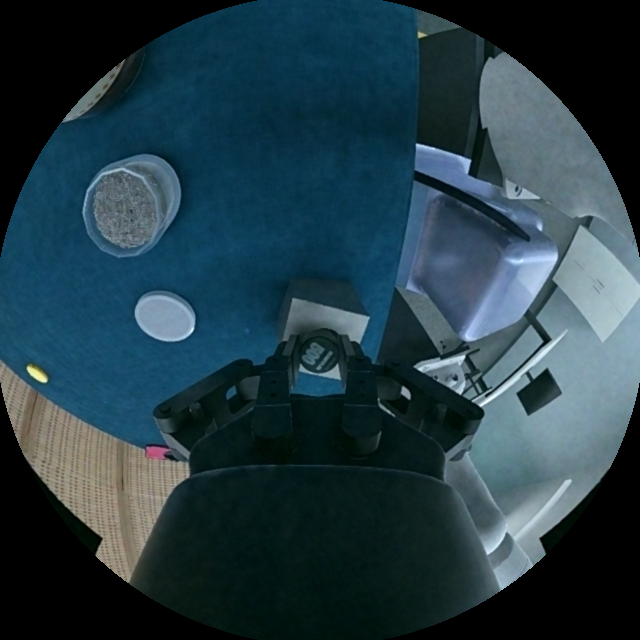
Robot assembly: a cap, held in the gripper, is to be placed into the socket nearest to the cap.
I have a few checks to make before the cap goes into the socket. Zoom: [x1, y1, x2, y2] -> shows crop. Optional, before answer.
[290, 300, 390, 400]
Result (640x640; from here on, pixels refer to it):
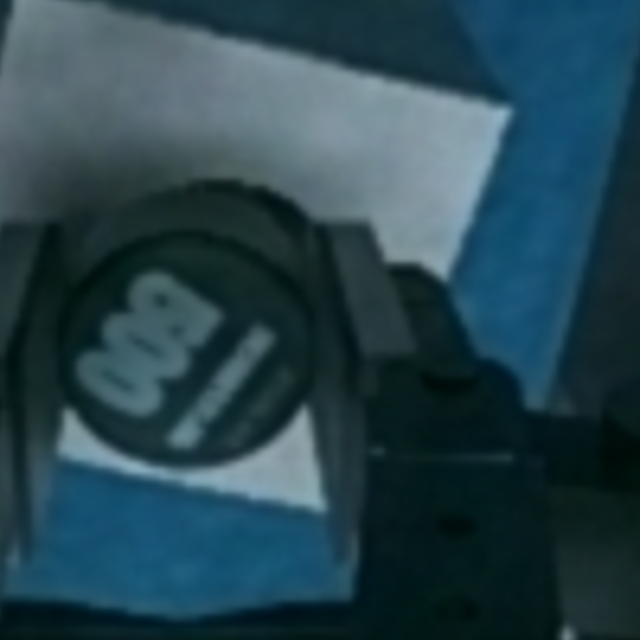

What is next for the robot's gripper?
Tilt the cap's tail end 6° to the far side, pivoting on its leading end. Shift the cap 3 mm right. Then slide it straight in.

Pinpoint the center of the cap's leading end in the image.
(187, 302)

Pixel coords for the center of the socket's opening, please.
(215, 293)

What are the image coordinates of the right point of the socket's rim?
(339, 284)

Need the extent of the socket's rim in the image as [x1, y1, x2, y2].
[91, 180, 339, 397]

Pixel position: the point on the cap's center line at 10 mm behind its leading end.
(186, 338)

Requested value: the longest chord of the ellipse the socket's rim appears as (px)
248

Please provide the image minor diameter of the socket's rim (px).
215

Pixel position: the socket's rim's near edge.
(208, 180)

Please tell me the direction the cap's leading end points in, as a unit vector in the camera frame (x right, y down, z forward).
[0.00, -0.28, 0.96]

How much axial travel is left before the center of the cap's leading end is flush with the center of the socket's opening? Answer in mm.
3 mm

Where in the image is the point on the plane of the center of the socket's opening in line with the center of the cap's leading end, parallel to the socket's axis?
(186, 291)

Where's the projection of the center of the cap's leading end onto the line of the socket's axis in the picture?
(216, 304)
